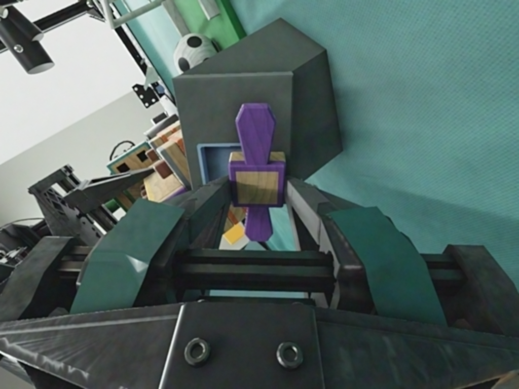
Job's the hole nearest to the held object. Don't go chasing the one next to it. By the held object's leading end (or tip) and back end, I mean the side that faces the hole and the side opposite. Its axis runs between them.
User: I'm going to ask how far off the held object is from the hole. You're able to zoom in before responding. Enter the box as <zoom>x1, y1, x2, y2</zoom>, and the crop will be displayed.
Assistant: <zoom>160, 90, 330, 260</zoom>
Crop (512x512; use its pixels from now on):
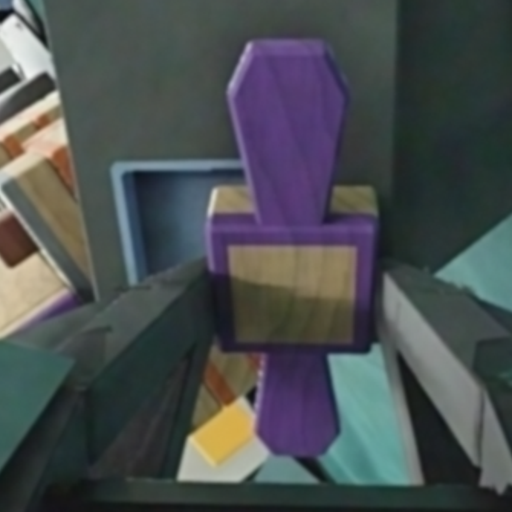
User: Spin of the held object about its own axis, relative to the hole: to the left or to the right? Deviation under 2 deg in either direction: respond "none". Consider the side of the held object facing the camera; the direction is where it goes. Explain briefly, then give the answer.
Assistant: Across its leading end, its midline runs from (220, 249) to (372, 250)
Matched to the hole, that would run from (220, 251) to (372, 249)
So it's rolled about 1° to the right
So: none
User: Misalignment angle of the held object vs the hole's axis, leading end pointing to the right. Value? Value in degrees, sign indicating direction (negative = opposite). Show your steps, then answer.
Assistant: Leading end at (296, 250)
10 mm back along its center line: (294, 278)
If it were straight, that would be at (294, 272)
The difference has a component of 1.4 px to the right
At about 5.07 px/mm, that's 1.4 / 5.07 = 0.3 mm
Its back end leans asin(0.3 / 10) = 2° that way, so its leading end points to the left
So: -2
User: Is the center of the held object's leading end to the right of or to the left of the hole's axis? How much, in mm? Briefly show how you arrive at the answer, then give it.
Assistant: Leading end at (296, 250), hole at (210, 245)
Gap along the axis ≈ 4.4 mm
Pushed straight in, it lands at (296, 240)
Its miss has a component of 83.8 px to the right
Scale that way ≈ 4.72 px/mm
Offset = 83.8 / 4.72 = 17.8 mm
So: 17.8 mm right
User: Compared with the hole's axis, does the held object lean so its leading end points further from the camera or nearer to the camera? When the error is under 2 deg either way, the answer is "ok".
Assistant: Nearer
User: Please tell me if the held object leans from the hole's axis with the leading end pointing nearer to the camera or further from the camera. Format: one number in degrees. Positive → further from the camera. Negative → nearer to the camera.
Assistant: -8
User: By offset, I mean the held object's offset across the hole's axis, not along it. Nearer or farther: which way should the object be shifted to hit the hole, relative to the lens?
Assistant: Farther
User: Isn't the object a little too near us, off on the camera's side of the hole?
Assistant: Yes
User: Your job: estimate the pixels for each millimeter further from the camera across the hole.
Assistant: 4.2
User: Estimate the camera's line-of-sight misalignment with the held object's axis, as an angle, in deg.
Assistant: 35
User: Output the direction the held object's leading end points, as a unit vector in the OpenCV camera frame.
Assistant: [0.03, -0.63, 0.77]
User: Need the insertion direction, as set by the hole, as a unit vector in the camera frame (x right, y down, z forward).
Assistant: [0.03, -0.51, 0.86]
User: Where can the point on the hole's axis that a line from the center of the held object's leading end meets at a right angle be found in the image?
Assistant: (208, 254)
